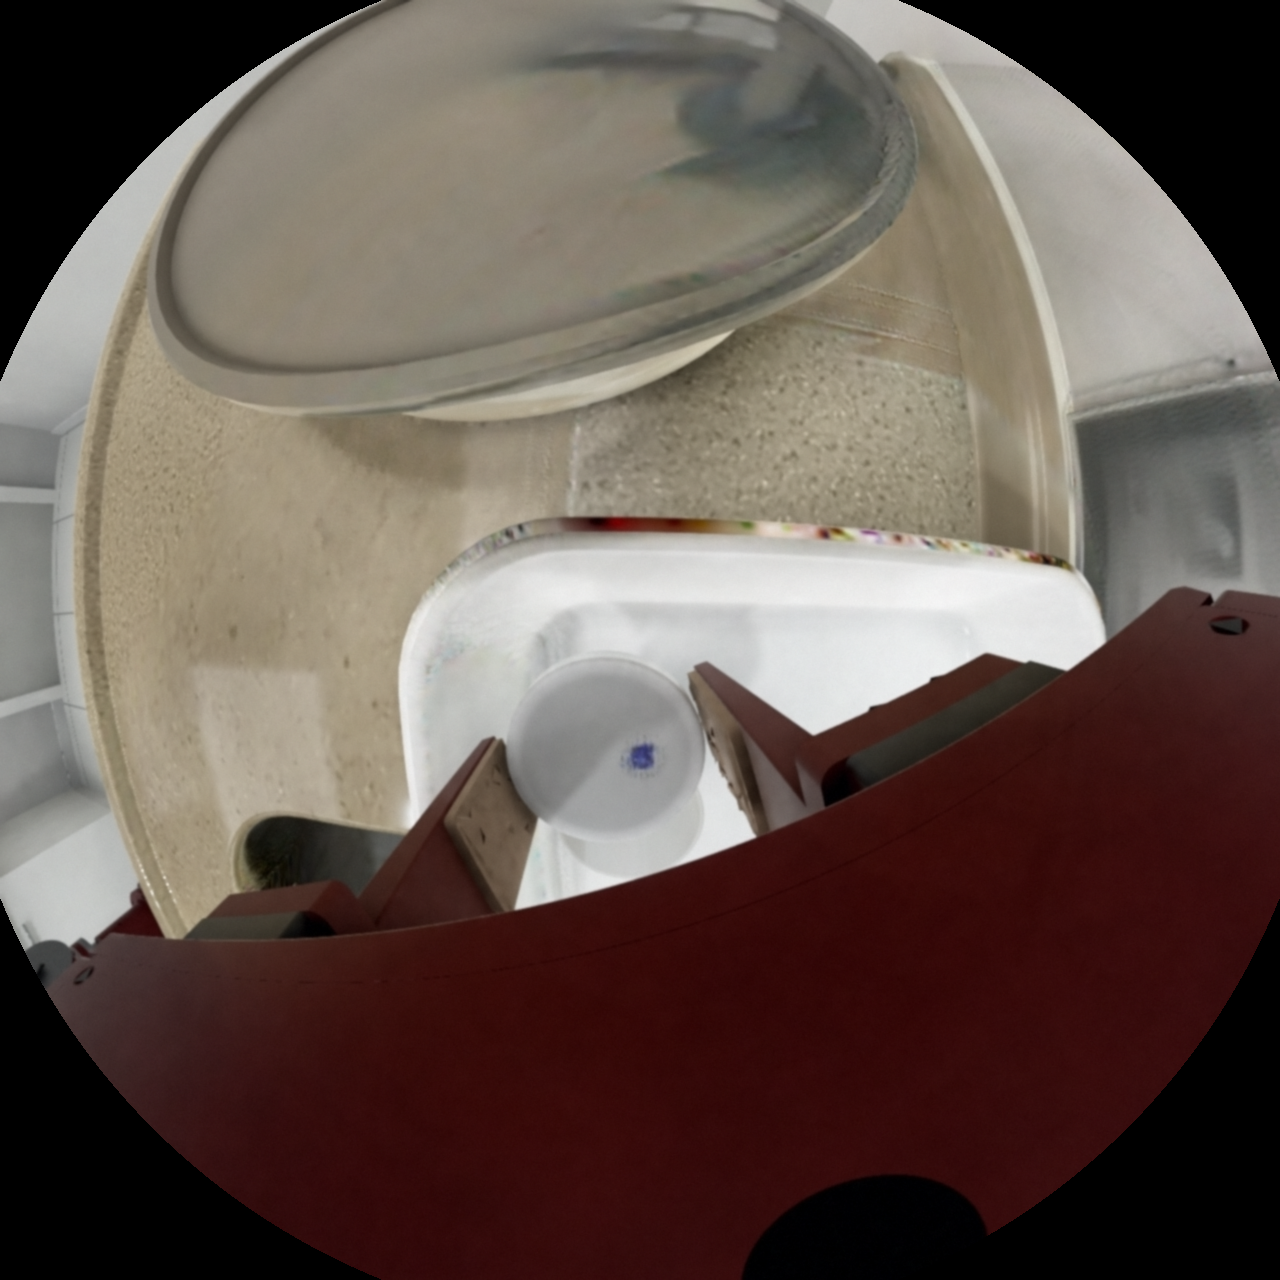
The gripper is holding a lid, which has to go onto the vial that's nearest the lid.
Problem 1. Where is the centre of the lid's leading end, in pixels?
(606, 743)

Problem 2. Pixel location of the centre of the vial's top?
(630, 820)

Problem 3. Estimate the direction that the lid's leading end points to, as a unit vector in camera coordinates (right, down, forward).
[-0.05, -0.13, 0.99]

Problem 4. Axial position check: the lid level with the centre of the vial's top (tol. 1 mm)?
no

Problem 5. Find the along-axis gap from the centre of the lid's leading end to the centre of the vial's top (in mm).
8.0 mm

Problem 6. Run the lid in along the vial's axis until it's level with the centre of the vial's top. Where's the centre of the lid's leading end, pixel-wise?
(607, 732)

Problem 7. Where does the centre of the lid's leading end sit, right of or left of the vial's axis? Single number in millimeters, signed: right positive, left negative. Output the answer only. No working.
-5.8

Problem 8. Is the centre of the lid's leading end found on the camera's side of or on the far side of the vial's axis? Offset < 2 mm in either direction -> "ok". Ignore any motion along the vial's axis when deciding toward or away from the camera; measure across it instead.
camera's side

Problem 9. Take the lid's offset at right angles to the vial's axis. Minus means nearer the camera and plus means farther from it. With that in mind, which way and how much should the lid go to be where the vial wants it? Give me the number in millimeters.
+25.0 mm

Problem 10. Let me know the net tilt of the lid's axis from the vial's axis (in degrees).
1 deg
